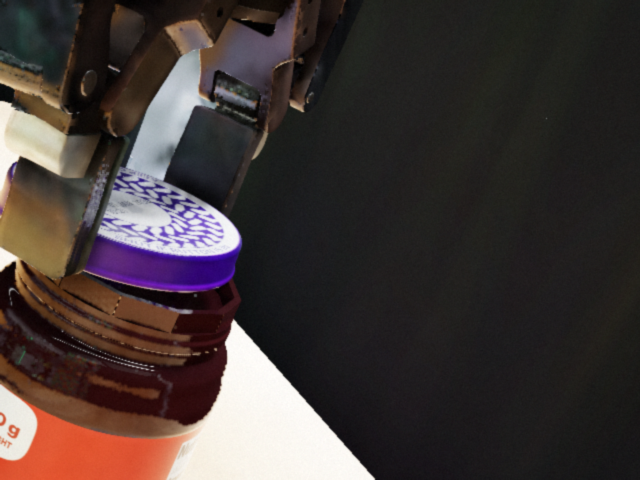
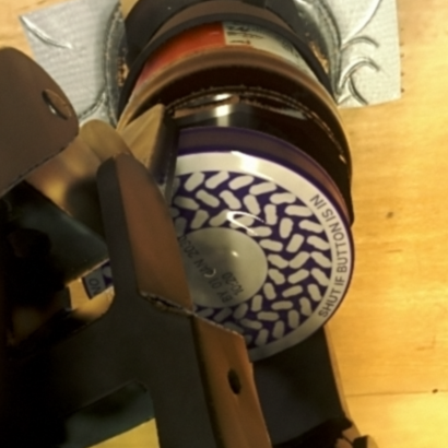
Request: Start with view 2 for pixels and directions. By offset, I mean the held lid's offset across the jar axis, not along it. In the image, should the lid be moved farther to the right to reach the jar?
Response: Yes

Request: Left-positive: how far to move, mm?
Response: -5.3 mm

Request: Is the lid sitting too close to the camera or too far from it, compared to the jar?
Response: Too far

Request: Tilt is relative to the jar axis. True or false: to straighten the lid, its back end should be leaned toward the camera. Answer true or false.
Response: true

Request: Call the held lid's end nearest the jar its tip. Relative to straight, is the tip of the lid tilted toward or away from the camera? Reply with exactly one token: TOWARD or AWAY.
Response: TOWARD
